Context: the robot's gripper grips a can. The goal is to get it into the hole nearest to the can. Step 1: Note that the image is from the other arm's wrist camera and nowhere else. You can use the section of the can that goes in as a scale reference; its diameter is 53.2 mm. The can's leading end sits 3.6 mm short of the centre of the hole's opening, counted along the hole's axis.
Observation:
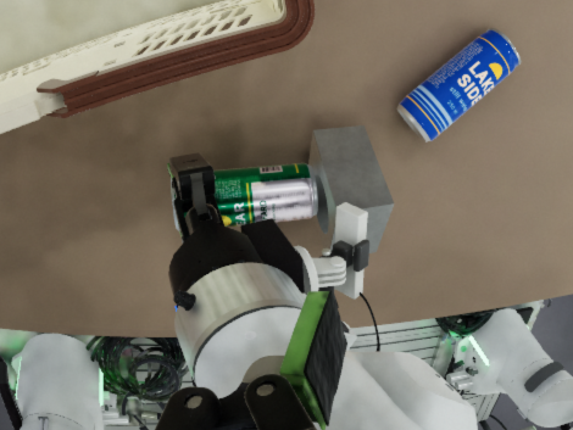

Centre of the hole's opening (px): (320, 204)
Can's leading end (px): (313, 190)
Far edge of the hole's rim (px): (314, 204)
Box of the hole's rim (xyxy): [313, 174, 328, 233]
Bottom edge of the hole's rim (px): (325, 233)
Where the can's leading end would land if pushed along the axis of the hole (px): (317, 189)
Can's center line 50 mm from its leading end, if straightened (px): (262, 196)

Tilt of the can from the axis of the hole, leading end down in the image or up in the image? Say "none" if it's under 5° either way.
none

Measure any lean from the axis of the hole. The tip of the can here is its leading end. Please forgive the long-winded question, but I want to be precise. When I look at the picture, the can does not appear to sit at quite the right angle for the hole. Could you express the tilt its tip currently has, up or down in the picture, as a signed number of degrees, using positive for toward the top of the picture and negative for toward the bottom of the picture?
-2°

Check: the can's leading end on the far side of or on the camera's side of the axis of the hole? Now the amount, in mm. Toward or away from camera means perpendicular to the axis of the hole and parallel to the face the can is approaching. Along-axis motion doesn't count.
Hard to tell from this view: probably between 0 mm and 23 mm to the far side. A closer look or another angle would help.

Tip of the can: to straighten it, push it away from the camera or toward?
Away
